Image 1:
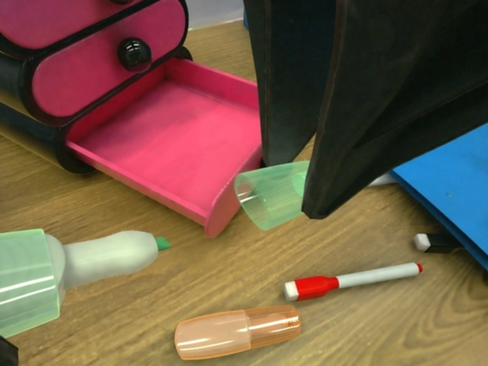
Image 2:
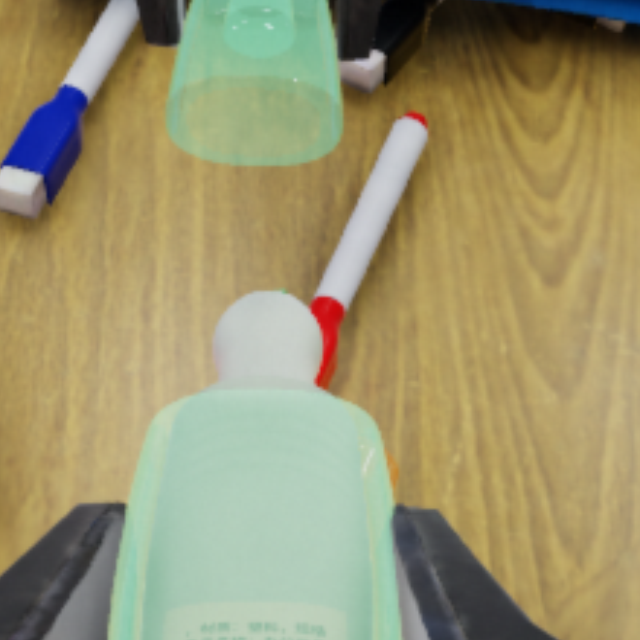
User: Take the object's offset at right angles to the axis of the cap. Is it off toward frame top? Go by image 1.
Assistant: No
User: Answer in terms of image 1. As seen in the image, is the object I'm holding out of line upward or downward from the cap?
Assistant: downward
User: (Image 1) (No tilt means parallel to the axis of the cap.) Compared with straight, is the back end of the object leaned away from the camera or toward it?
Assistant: Toward the camera
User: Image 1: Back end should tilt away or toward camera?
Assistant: away
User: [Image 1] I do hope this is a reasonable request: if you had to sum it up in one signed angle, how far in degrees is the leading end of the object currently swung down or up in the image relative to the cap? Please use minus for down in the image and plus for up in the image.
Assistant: -5°
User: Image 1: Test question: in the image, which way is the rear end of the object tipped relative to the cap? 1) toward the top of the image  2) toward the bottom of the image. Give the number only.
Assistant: 1
